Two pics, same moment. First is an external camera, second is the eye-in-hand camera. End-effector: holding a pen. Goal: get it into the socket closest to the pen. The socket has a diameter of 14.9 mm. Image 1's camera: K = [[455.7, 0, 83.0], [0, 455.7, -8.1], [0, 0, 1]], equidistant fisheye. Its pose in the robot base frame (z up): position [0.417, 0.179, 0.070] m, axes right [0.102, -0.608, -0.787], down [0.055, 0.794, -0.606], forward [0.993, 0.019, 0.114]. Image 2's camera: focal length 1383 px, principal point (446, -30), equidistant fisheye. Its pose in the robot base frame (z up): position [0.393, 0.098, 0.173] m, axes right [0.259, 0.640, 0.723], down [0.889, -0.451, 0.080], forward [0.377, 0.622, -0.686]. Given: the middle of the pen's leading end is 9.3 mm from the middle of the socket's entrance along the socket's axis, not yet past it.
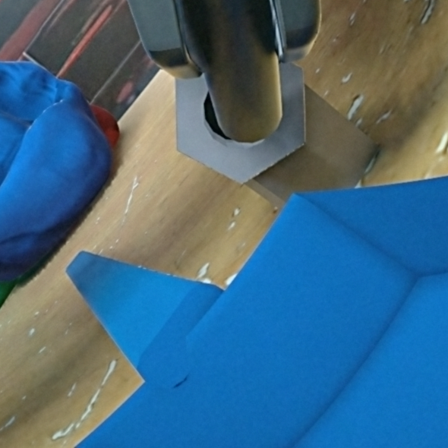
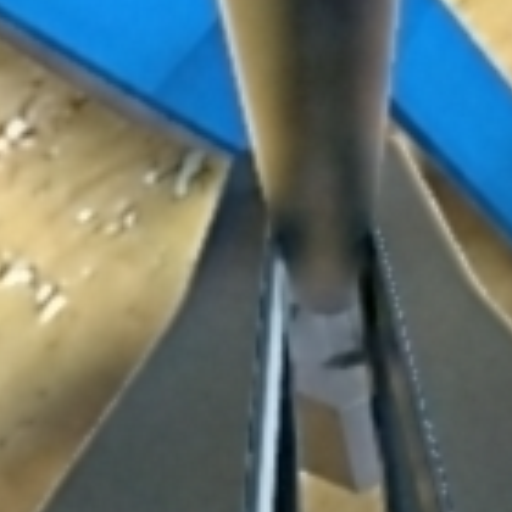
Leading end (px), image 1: (250, 117)
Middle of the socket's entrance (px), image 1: (241, 110)
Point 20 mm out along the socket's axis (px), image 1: (249, 119)
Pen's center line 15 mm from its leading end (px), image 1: (240, 64)
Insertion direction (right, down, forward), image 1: [0.27, 0.19, 0.94]
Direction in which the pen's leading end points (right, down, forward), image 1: [0.37, 0.71, 0.60]
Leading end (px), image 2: (327, 276)
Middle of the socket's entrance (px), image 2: (344, 328)
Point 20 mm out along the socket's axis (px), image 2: (322, 219)
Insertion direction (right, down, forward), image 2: [0.09, 0.85, 0.52]
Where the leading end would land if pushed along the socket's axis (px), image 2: (337, 325)
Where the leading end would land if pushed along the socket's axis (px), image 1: (246, 113)
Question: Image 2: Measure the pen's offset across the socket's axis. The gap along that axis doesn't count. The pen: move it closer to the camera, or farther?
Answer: Closer
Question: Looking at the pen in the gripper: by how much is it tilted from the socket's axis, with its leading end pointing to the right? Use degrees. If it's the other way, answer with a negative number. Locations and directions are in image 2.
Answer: -1
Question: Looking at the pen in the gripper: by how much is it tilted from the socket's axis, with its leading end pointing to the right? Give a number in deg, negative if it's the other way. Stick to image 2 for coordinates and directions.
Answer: -1
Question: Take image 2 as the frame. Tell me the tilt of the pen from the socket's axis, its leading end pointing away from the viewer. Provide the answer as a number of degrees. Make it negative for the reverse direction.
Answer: 37
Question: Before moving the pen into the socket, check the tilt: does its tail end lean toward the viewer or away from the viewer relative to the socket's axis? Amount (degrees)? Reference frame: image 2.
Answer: 37° toward
